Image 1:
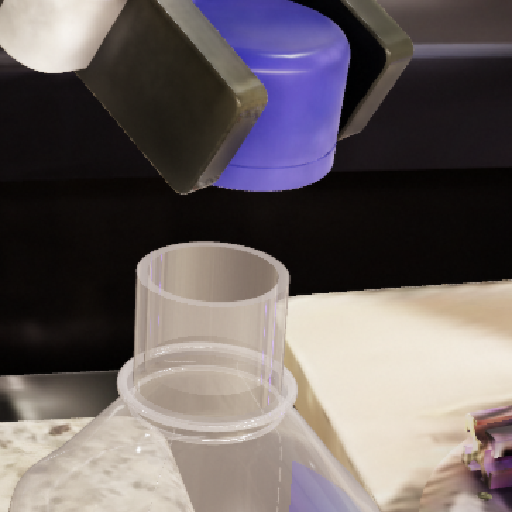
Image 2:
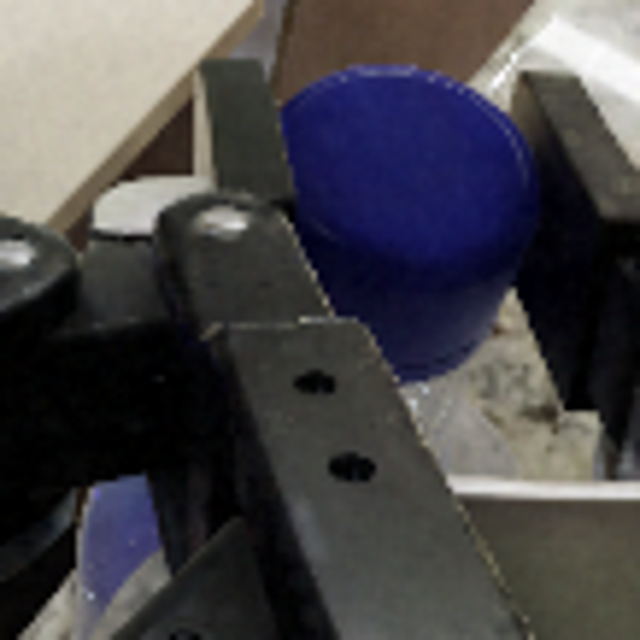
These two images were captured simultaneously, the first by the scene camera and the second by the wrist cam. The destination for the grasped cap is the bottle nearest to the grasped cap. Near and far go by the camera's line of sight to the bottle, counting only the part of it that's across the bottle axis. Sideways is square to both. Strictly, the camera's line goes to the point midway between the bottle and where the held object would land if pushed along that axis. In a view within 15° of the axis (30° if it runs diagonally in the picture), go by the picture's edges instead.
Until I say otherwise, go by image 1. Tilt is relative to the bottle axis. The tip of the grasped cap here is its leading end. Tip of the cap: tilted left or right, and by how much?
Left by 3°
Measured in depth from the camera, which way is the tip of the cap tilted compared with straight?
Away from the camera
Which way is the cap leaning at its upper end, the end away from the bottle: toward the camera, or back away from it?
Toward the camera
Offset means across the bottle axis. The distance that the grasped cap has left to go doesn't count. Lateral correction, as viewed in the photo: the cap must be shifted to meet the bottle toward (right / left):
Left
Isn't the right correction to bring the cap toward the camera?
Yes
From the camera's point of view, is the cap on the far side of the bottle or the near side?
The far side
